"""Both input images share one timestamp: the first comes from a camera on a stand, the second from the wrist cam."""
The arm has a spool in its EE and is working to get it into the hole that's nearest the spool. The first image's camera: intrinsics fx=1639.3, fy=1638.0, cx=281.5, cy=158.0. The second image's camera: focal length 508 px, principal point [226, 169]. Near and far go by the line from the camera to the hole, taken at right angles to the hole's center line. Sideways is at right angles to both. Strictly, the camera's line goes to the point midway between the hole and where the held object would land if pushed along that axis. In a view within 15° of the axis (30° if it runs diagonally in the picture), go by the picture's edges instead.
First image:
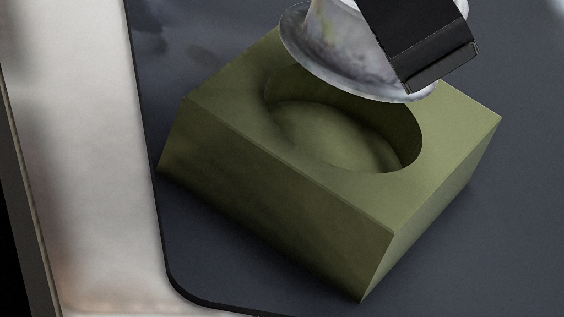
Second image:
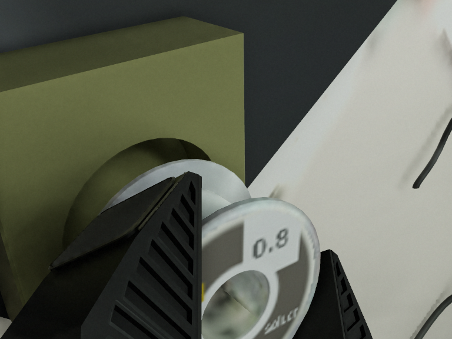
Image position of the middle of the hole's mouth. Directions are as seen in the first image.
[344, 116]

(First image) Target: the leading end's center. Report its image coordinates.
[357, 54]

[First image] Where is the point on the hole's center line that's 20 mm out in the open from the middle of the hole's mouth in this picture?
[364, 71]

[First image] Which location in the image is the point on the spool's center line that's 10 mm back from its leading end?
[367, 30]

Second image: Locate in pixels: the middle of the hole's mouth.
[149, 221]

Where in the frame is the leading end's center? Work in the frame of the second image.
[172, 252]

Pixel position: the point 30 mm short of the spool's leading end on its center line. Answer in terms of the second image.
[238, 309]

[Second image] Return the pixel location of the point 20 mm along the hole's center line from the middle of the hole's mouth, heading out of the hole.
[184, 251]

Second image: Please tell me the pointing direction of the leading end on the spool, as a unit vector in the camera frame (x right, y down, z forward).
[-0.61, -0.33, 0.72]

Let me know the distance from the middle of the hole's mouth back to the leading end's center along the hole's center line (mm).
22.1 mm

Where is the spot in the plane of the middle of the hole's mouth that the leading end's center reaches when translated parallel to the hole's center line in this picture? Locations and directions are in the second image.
[133, 219]

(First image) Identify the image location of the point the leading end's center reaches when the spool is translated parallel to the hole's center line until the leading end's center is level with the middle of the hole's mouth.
[335, 103]

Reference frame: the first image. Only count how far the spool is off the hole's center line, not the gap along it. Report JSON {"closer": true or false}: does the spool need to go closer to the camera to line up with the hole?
{"closer": true}

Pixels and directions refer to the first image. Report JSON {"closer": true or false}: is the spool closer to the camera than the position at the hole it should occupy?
{"closer": false}

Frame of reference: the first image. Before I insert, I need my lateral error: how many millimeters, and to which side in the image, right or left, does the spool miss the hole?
4.5 mm, left

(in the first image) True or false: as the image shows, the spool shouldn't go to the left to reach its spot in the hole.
True

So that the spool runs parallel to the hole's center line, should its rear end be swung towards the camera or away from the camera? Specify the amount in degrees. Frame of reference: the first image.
Towards, 3 degrees
